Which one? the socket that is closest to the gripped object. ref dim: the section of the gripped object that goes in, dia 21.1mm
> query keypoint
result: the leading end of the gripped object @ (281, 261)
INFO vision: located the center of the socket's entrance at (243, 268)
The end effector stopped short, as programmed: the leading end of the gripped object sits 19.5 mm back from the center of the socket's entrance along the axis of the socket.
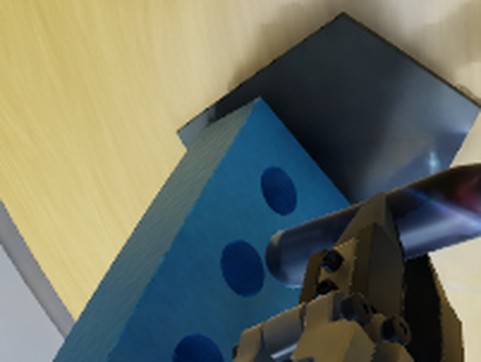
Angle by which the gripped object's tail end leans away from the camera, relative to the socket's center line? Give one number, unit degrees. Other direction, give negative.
-6
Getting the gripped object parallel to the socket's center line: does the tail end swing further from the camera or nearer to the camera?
further
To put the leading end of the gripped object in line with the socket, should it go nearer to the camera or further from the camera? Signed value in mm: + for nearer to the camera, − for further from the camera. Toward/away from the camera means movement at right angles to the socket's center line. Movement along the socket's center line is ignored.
-0.1
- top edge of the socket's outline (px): (234, 239)
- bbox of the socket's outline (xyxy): [220, 240, 264, 297]
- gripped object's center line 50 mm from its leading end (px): (391, 227)
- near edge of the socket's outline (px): (222, 274)
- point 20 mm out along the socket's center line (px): (281, 256)
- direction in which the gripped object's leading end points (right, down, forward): [-0.76, 0.35, 0.55]
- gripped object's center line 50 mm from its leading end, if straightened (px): (399, 224)
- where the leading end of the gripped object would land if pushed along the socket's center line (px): (244, 272)
